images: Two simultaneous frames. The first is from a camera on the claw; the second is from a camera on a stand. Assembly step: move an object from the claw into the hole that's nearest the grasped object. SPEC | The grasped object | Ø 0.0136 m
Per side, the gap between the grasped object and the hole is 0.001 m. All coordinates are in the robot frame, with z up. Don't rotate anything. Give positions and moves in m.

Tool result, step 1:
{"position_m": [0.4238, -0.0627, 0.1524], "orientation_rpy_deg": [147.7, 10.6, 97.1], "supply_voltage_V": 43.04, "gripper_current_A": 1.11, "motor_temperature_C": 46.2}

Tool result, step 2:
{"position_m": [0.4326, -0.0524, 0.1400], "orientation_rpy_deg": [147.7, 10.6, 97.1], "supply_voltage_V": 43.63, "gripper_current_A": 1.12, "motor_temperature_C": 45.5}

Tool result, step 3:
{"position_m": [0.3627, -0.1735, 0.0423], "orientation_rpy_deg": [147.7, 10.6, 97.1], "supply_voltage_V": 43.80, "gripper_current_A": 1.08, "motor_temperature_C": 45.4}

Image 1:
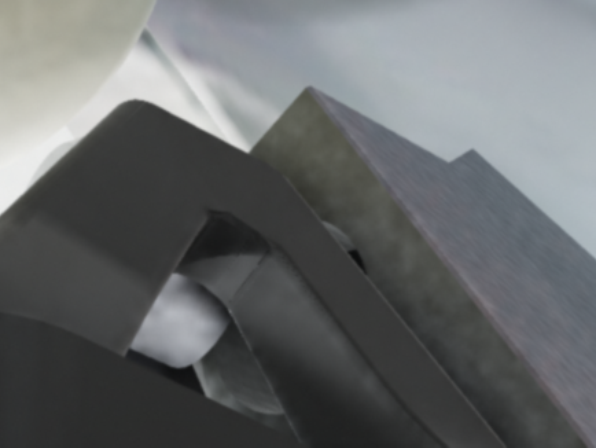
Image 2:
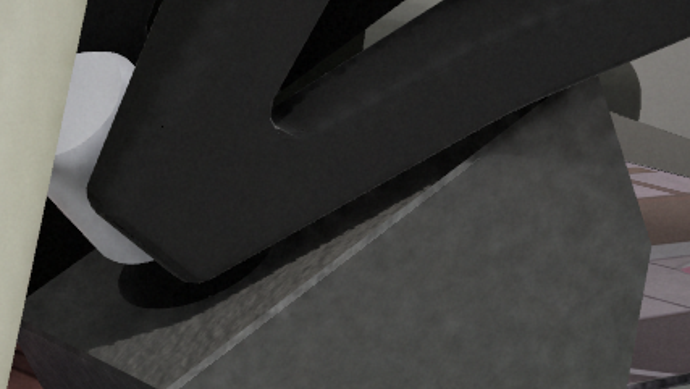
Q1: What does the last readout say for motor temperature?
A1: 45.4 C

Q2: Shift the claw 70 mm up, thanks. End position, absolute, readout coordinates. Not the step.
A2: [0.3627, -0.1735, 0.1123]
